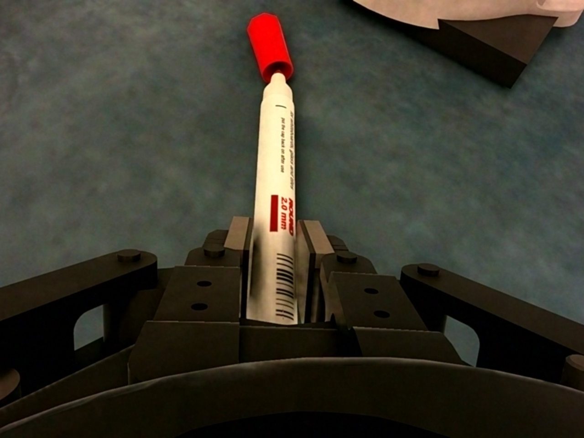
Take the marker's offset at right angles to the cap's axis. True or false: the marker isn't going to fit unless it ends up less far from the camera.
False
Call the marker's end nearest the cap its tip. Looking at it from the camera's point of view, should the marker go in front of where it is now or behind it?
behind
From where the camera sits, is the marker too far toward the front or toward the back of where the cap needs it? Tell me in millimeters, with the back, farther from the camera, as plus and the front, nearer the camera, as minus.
-2 mm
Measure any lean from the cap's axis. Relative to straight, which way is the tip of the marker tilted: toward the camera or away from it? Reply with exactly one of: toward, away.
away
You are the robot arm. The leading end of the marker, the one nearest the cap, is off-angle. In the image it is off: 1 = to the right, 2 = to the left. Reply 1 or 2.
1
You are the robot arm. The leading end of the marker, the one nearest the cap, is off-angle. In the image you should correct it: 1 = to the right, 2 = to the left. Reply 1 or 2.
2
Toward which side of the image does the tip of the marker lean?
Right
